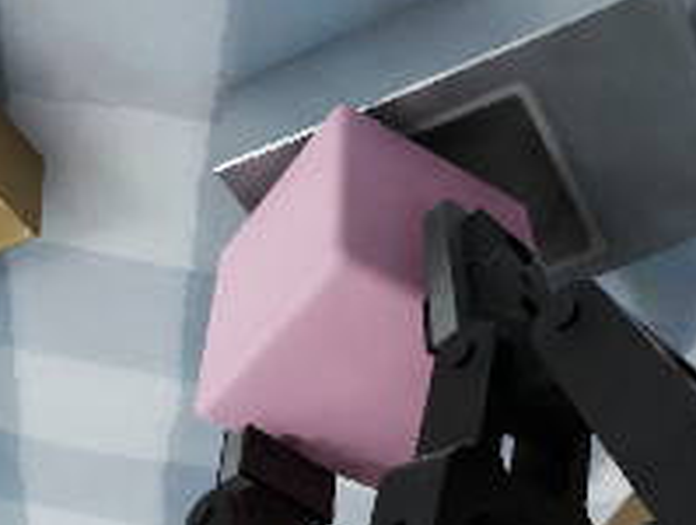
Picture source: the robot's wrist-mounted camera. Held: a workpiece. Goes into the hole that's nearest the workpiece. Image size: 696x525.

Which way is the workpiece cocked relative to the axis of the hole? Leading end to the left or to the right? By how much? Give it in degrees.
1° left
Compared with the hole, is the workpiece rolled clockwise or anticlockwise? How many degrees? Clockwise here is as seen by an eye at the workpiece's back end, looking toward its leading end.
28° anticlockwise
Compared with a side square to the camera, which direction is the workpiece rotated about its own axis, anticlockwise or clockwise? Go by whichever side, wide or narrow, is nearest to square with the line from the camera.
Clockwise
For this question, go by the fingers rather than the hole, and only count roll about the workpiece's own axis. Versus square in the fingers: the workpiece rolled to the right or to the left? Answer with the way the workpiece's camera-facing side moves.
Left
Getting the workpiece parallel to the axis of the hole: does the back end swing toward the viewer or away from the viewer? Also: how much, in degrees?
6° away
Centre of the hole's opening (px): [454, 217]
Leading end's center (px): [372, 230]
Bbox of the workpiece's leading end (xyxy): [219, 96, 528, 340]
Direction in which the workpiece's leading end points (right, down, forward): [0.03, -0.42, 0.90]
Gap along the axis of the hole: 3.7 mm
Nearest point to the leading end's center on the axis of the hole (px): [455, 229]
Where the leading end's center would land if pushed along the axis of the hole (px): [371, 218]
